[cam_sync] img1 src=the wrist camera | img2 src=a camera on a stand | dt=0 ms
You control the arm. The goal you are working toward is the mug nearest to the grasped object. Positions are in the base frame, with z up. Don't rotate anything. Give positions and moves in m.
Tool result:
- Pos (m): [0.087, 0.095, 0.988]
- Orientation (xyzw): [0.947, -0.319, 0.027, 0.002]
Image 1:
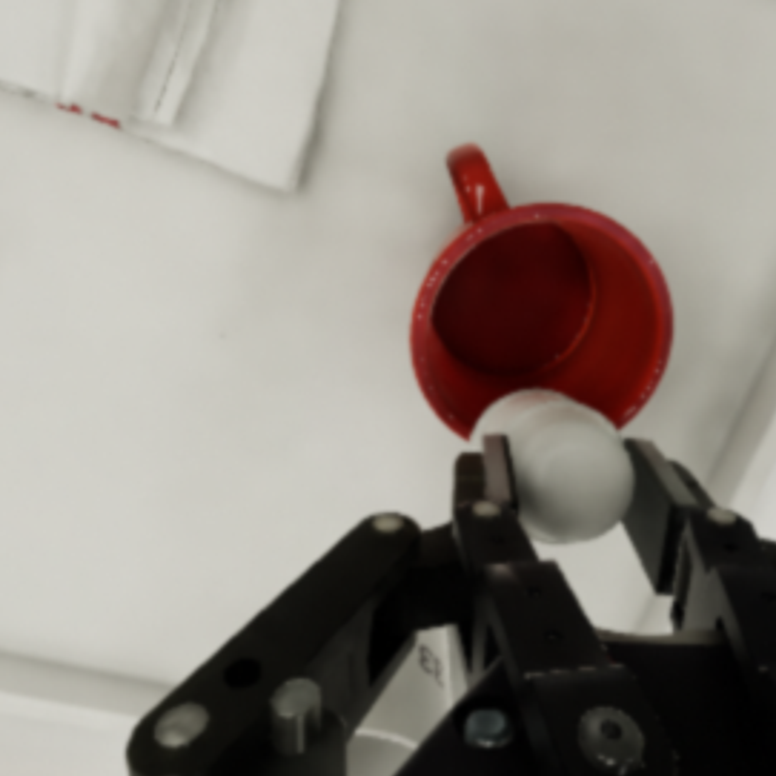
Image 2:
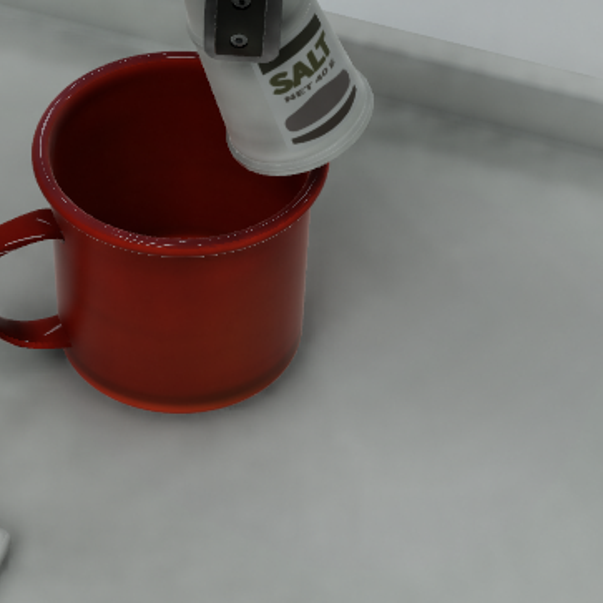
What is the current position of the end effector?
[0.087, 0.095, 0.988]

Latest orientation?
[0.947, -0.319, 0.027, 0.002]
